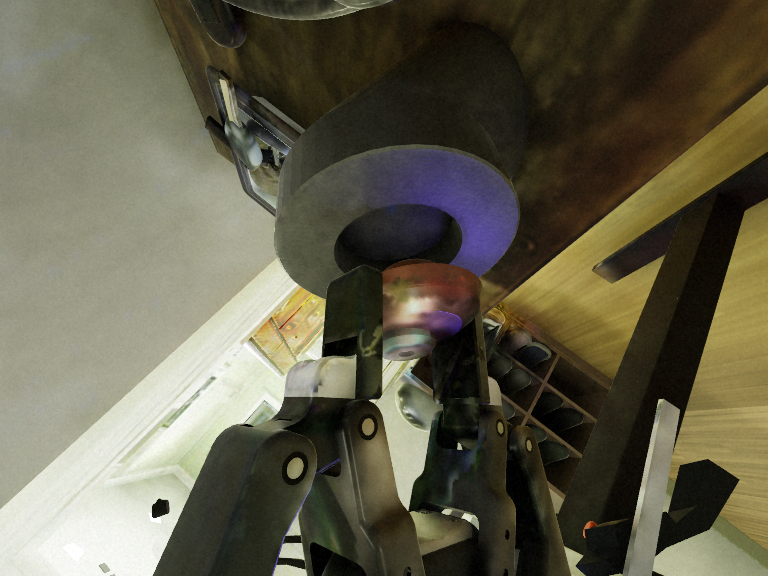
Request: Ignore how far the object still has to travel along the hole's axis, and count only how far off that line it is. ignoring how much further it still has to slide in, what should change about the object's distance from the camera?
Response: make it farther
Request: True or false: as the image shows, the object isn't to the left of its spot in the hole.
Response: True
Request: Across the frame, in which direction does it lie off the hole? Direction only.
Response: right
